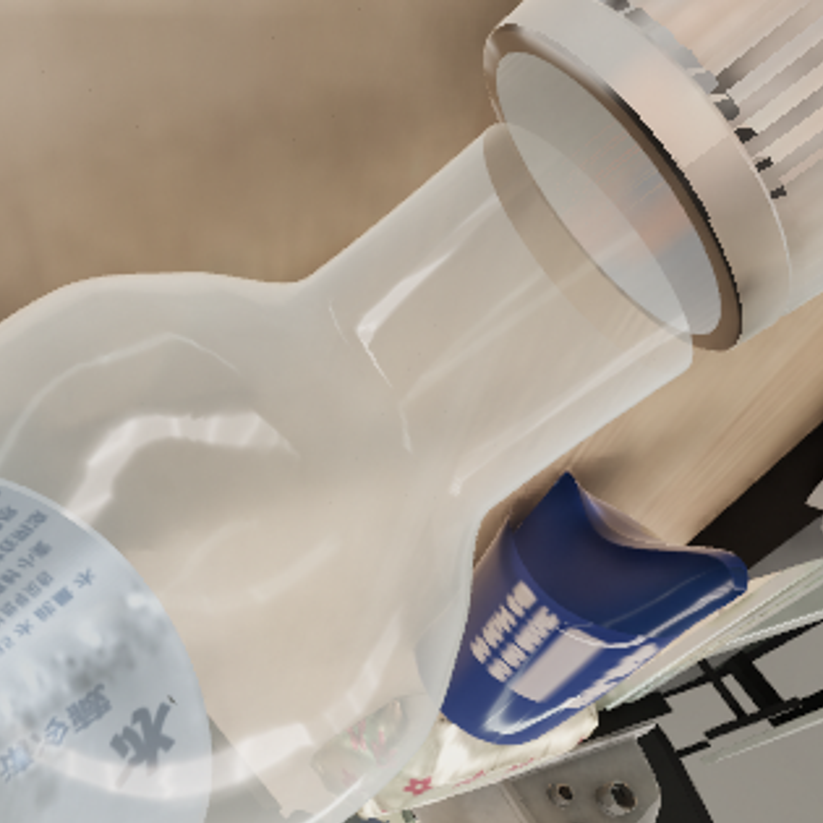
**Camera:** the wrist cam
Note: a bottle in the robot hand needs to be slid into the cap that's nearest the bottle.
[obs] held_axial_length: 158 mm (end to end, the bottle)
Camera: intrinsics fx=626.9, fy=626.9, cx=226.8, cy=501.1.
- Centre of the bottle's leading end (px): [579, 253]
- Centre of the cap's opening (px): [599, 201]
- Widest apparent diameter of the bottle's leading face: 311 px
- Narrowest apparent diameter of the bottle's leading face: 98 px
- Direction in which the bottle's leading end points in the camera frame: [0.74, -0.58, -0.34]
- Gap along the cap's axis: 3.3 mm
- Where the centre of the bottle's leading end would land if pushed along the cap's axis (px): [617, 225]

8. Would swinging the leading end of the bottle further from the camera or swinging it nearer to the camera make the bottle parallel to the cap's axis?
Nearer

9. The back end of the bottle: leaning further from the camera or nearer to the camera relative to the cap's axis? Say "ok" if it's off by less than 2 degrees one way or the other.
Nearer

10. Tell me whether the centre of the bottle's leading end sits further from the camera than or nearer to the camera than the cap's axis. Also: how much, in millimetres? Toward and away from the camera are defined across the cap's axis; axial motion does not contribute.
Further, 0.1 mm
